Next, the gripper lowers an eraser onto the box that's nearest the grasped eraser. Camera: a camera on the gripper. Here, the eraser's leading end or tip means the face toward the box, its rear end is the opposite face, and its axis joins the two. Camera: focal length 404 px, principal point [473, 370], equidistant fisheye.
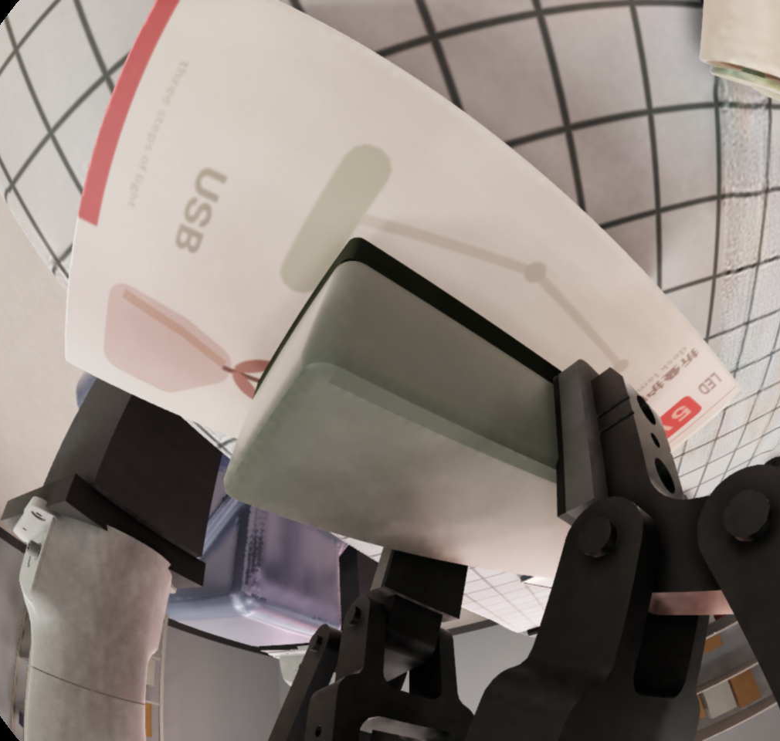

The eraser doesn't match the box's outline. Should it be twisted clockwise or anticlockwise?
anticlockwise

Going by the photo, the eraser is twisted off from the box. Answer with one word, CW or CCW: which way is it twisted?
CW

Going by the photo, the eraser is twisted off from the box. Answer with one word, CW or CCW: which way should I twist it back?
CCW

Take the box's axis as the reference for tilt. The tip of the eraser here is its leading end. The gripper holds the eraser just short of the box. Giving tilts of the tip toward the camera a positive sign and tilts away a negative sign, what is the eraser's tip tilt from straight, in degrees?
+2°

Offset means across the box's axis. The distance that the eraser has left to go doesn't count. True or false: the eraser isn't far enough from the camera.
False

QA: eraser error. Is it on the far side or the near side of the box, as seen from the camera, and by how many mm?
Far side, 8.4 mm

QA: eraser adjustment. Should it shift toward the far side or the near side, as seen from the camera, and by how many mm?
Near side, 8.4 mm

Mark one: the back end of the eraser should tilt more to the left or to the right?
right

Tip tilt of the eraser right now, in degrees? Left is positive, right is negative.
-8°

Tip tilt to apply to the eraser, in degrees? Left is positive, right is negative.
+8°

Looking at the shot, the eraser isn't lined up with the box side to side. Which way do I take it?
Left

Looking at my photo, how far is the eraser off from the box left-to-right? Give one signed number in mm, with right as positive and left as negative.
+4.6 mm

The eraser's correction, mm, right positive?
-4.6 mm
